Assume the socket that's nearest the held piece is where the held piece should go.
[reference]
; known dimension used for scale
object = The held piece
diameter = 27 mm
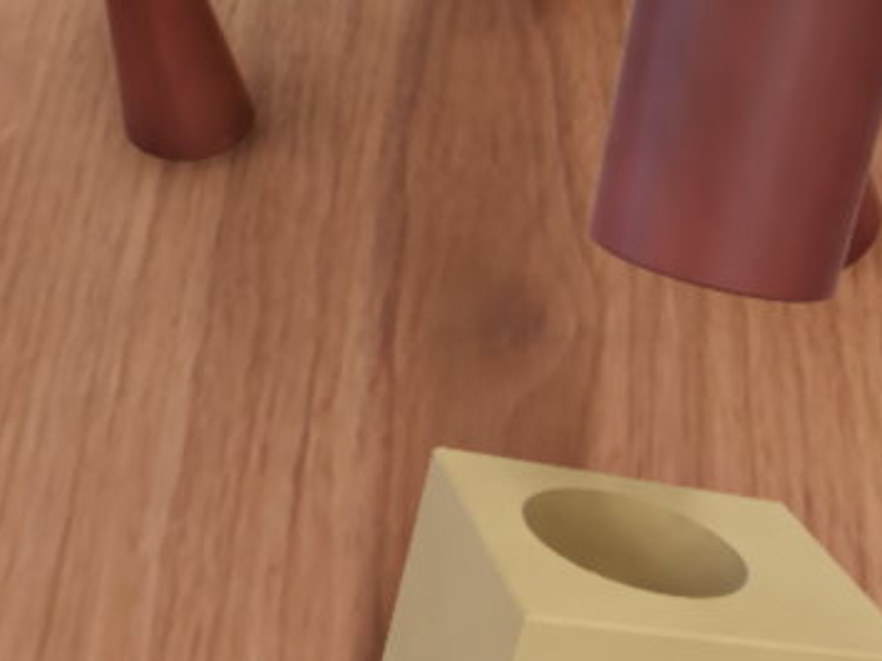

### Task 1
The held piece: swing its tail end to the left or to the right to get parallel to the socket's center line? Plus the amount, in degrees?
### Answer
right, 4°
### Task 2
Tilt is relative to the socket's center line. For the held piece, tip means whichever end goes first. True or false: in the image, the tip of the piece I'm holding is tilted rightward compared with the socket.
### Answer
True
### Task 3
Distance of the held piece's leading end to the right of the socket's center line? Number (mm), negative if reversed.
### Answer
-1.4
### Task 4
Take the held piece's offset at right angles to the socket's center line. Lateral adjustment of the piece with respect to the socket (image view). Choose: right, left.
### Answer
Right
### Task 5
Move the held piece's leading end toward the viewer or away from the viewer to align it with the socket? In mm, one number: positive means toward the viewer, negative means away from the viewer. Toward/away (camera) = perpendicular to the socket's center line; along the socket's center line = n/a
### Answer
-3.9
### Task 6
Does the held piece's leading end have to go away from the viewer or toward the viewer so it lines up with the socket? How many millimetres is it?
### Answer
away, 3.9 mm
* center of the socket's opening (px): (636, 540)
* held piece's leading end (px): (711, 262)
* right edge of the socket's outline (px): (748, 576)
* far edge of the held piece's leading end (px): (719, 239)
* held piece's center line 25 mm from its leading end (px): (771, 9)
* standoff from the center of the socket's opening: 34.0 mm
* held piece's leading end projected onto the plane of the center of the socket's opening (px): (621, 548)
